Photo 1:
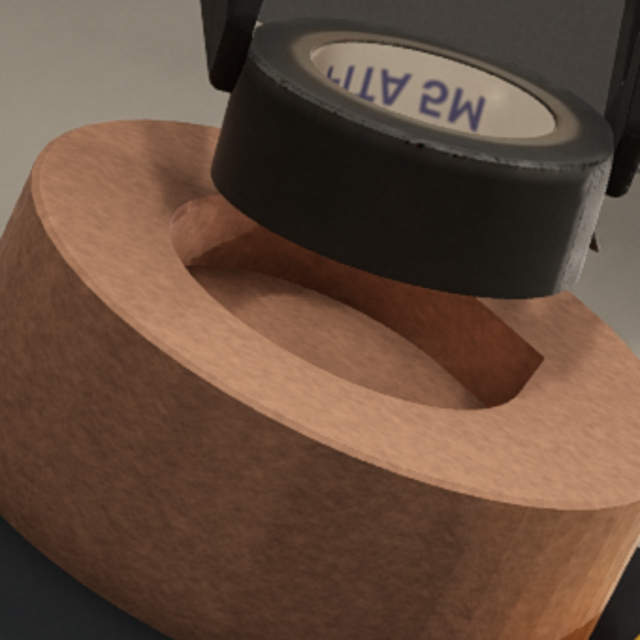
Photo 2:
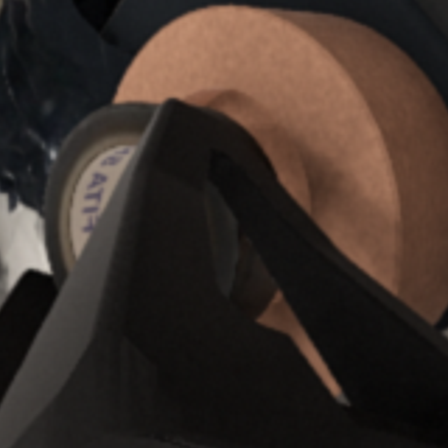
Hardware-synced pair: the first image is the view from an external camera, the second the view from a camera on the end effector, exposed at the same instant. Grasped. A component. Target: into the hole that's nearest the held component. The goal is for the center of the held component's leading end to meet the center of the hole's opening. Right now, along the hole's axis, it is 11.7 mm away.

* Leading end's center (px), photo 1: [409, 221]
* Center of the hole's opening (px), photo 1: [362, 302]
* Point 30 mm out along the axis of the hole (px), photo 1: [460, 101]
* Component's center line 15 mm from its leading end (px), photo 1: [441, 111]
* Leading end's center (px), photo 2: [184, 226]
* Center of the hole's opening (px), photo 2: [218, 204]
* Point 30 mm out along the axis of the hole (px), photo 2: [110, 229]
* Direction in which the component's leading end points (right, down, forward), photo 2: [0.56, 0.06, 0.83]
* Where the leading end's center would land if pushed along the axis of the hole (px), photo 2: [221, 216]
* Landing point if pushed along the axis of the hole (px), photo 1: [371, 298]

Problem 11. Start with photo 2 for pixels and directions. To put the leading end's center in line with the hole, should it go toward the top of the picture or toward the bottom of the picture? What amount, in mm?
Up, 2.9 mm

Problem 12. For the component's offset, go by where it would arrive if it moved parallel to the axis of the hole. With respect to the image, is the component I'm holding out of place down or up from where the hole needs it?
down

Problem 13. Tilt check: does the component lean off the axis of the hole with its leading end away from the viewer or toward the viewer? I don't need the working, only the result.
Away

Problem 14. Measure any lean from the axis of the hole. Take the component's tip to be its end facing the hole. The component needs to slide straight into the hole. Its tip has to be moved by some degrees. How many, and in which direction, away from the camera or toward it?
10 degrees, toward the camera.
